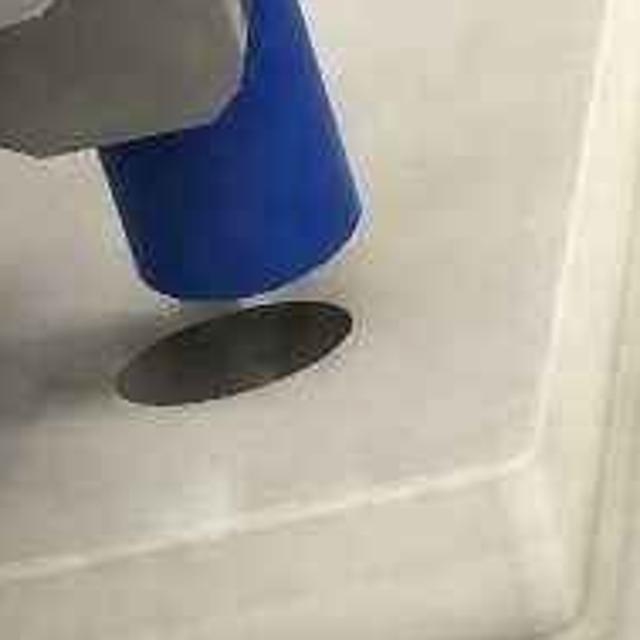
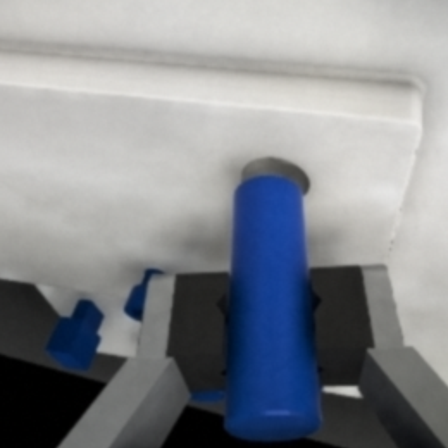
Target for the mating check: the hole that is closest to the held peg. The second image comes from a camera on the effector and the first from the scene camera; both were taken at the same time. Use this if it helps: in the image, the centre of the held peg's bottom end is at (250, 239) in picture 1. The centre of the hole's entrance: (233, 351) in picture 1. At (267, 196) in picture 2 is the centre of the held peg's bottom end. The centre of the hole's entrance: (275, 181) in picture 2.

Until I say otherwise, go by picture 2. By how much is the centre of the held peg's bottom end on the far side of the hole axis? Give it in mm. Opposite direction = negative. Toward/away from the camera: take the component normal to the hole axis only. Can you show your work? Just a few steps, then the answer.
Picture 2: leading end at (267, 196), hole at (275, 181)
Picture 1: leading end at (250, 239), hole at (233, 351)
Let g be the gap along the axis, d the offset away from picture 2's camera, and s the offset to the right in picture 2
s ≈ -0.8 mm
In picture 2 it looks 3.8 mm out along the axis: 0.78 g + 0.63 d = 3.8
In picture 1 it looks 3.3 mm across the axis (right is positive): -0.92 d - 0.39 s = 3.3
Solving: g = 7.5 mm, d = -3.2 mm
Answer: -3.2
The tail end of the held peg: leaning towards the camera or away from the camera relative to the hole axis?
Towards
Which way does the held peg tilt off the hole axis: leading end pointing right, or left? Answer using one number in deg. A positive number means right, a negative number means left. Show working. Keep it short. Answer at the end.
Leading end at (267, 196)
30 mm back along its center line: (270, 319)
If it were straight, that would be at (238, 318)
The difference has a component of 31.0 px right
At about 5.25 px/mm, that's 31.0 / 5.25 = 5.9 mm
Its tail end leans asin(5.9 / 30) = 11° that way, so its leading end points left
Answer: -11
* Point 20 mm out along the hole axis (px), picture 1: (155, 84)
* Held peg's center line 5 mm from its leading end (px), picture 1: (231, 179)
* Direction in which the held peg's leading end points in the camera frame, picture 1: [0.23, 0.85, 0.48]
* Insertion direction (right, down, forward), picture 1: [0.24, 0.93, 0.29]
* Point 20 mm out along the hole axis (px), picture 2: (259, 250)
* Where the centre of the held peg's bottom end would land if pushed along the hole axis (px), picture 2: (273, 172)
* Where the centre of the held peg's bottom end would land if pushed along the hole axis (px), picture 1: (279, 339)
